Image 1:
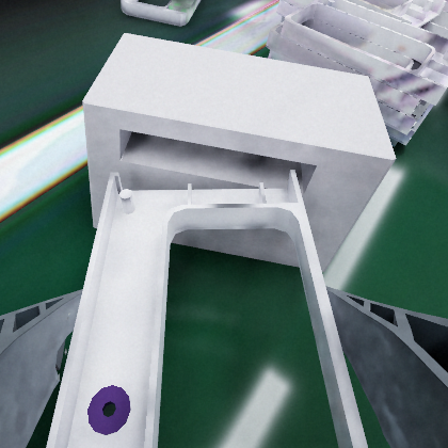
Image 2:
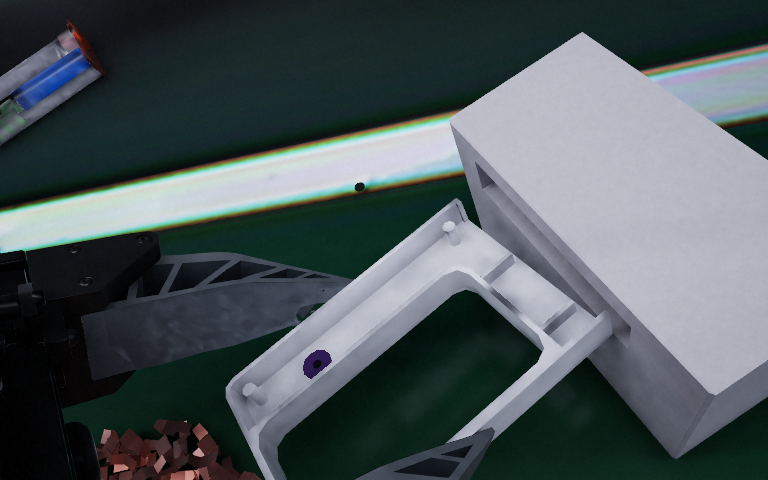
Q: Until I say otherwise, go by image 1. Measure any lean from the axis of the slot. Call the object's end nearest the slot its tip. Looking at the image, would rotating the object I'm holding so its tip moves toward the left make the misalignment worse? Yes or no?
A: Yes
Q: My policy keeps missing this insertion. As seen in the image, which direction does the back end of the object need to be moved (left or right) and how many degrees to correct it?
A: Left, 8 degrees
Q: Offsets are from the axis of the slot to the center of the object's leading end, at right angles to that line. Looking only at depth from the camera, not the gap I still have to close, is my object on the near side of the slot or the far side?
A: It's on the far side.
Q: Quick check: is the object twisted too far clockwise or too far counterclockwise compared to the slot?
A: counterclockwise
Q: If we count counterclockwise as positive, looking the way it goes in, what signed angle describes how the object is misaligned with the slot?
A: 8°
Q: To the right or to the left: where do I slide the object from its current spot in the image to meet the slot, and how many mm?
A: To the right, 3 mm
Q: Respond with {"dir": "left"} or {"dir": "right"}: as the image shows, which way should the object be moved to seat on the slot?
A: {"dir": "right"}
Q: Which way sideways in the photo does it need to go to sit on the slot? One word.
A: right
